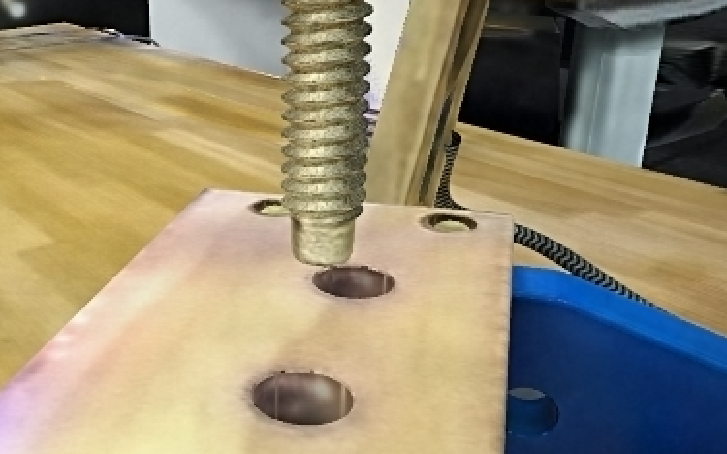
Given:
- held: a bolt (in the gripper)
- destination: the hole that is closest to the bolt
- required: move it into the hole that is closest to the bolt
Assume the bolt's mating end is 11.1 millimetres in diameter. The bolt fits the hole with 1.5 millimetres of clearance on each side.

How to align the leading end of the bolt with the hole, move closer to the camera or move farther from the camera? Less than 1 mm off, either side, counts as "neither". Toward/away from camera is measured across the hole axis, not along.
Closer
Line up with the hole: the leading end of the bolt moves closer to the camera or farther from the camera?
Closer
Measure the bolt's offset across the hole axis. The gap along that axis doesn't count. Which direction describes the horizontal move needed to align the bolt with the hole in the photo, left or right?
Left
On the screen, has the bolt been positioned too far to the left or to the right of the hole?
It has been positioned too far to the right.
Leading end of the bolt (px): [321, 255]
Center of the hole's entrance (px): [302, 395]
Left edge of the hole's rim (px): [252, 392]
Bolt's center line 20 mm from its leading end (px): [324, 116]
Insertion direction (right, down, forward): [0.05, 0.93, 0.37]
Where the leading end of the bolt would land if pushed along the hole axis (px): [318, 376]
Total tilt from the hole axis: 1 degree
